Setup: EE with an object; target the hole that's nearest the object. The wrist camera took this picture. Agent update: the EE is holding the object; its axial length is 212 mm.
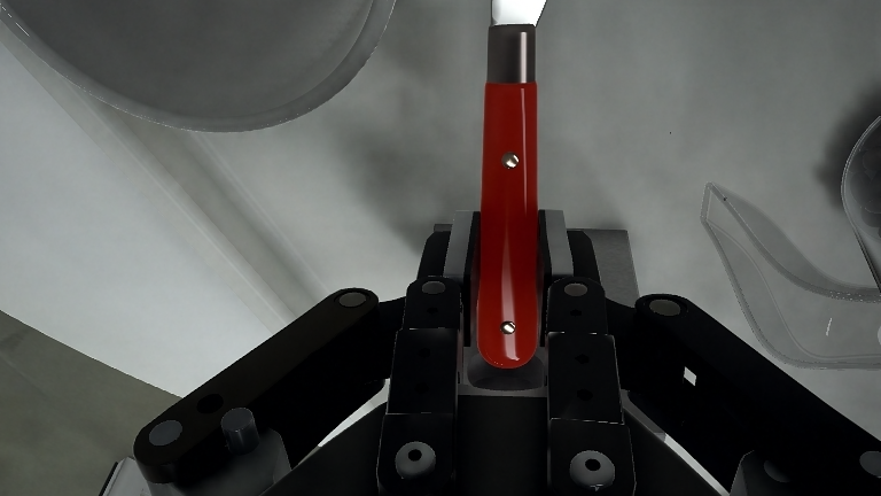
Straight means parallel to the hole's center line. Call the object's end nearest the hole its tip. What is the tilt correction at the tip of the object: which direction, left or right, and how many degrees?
Left, 2°

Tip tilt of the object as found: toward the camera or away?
As found, the tip is tilted 17° toward the camera.

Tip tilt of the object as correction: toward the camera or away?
As correction, the tip should be tilted 17° away from the camera.
